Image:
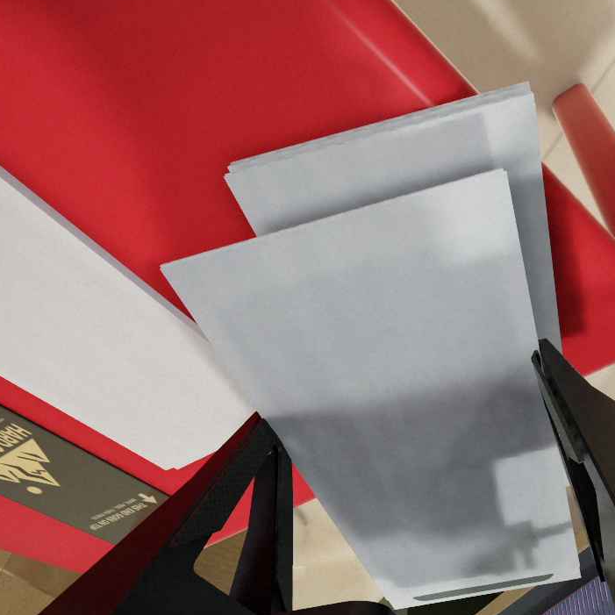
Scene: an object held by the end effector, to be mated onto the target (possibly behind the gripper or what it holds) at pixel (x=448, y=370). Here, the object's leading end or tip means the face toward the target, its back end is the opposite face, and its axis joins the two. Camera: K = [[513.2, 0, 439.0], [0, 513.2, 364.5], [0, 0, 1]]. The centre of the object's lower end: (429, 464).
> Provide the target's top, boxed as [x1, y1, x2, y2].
[220, 91, 577, 506]
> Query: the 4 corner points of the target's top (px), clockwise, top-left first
(220, 176), (535, 91), (577, 480), (405, 506)
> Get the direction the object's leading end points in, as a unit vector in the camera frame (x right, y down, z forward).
[-0.04, -0.62, 0.78]
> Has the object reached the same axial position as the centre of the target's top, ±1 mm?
No
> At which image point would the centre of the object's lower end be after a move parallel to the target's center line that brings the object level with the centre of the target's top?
(429, 386)
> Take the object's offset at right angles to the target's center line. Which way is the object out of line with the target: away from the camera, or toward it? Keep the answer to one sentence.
It is out of line away from the camera.
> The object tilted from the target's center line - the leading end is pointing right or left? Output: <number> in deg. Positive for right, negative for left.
-1
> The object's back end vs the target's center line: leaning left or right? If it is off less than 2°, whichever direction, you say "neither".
neither
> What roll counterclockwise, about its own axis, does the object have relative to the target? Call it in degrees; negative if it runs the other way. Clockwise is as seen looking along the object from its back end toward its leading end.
+1
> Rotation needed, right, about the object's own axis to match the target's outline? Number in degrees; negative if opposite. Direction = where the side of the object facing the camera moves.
+1
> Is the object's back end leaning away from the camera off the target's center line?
No
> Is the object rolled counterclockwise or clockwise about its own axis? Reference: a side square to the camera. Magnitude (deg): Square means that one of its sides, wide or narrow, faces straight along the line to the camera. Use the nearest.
Counterclockwise, 15°
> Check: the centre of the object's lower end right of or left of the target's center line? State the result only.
Left
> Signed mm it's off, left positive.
7.3 mm
